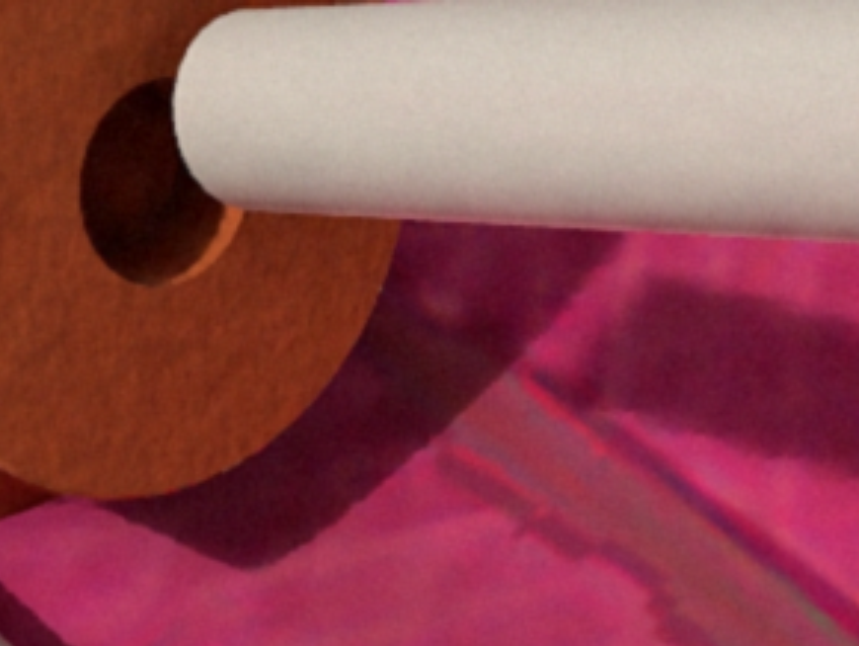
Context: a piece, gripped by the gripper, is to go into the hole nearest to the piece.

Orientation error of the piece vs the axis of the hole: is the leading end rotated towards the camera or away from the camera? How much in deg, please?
2 deg away

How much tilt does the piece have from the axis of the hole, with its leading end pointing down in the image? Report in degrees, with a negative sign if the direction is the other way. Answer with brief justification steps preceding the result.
Leading end at x=252, y=111
50 mm back along its center line: x=666, y=112
If it were straight, that would be at x=657, y=218
The difference has a component of 103.7 px up in the image
At about 13.74 px/mm, that's 103.7 / 13.74 = 7.5 mm
Its back end leans asin(7.5 / 50) = 9° that way, so its leading end points down in the image
Final answer: 9

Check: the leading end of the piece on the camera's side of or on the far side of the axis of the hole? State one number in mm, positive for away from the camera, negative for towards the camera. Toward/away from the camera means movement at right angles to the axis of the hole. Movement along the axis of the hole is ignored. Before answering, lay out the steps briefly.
Leading end at x=252, y=111, hole at x=166, y=183
Gap along the axis ≈ 9.3 mm
Pushed straight in, it lands at x=190, y=94
Its miss has a component of 1.9 px away from the camera
Scale that way ≈ 8.69 px/mm
Offset = 1.9 / 8.69 = 0.2 mm
Final answer: 0.2

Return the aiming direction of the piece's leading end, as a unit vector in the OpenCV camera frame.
[-0.68, -0.19, 0.71]

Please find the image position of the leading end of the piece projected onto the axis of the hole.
x=227, y=202
